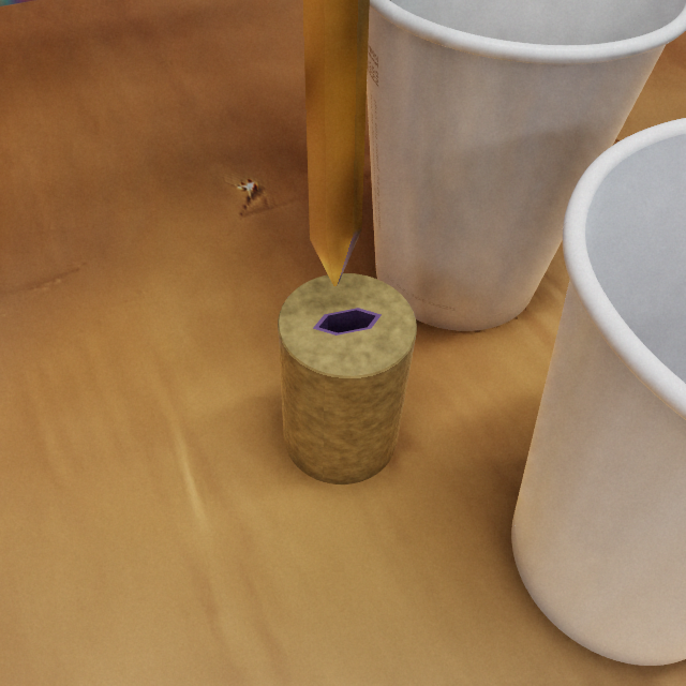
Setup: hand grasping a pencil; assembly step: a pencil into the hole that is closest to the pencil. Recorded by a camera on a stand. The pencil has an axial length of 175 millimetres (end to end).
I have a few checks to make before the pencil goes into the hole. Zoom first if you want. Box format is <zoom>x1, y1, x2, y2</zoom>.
<zoom>230, 110, 490, 370</zoom>
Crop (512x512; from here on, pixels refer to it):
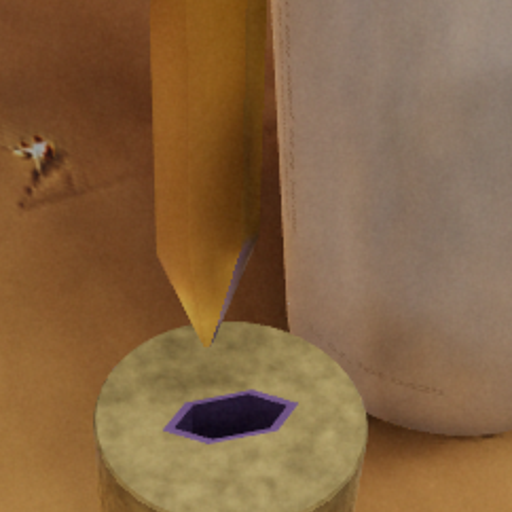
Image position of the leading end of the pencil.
x=207, y=346
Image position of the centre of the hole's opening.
x=231, y=416
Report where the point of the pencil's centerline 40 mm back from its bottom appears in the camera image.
x=208, y=48
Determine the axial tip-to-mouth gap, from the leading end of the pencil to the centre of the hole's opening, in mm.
10.1 mm
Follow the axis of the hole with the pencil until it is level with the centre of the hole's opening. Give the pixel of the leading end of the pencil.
x=205, y=401
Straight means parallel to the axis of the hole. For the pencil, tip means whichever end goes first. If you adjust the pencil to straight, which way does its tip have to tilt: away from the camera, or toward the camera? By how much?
Away from the camera, 5.4 degrees
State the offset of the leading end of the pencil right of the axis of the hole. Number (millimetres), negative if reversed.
-3.4
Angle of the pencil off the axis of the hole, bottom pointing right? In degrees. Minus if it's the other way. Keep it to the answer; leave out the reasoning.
1.7
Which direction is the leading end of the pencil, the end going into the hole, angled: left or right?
right
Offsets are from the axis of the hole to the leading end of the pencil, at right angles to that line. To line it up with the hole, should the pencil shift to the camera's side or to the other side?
the camera's side
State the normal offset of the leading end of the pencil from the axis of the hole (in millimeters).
4.1 mm
